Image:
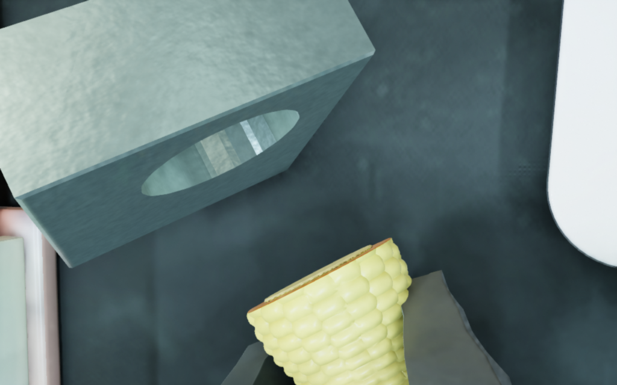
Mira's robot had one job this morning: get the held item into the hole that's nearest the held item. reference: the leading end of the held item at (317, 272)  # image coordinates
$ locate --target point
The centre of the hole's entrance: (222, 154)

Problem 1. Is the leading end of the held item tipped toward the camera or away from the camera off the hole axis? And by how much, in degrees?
toward, 1°
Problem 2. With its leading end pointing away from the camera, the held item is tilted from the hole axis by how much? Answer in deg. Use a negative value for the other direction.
-1
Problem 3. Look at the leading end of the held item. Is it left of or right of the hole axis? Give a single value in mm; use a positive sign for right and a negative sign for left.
+7.1
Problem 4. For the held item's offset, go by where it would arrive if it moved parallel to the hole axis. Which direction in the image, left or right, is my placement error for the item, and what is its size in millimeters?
Right, 7.1 mm
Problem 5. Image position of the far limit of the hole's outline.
(231, 169)
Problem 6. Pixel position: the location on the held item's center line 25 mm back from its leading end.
(367, 369)
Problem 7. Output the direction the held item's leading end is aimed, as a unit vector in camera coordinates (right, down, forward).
[-0.46, -0.88, 0.09]
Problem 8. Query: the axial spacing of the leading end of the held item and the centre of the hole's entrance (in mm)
34.6 mm
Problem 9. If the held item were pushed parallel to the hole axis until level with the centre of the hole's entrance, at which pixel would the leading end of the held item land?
(250, 143)
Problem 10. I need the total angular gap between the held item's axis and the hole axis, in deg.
1°
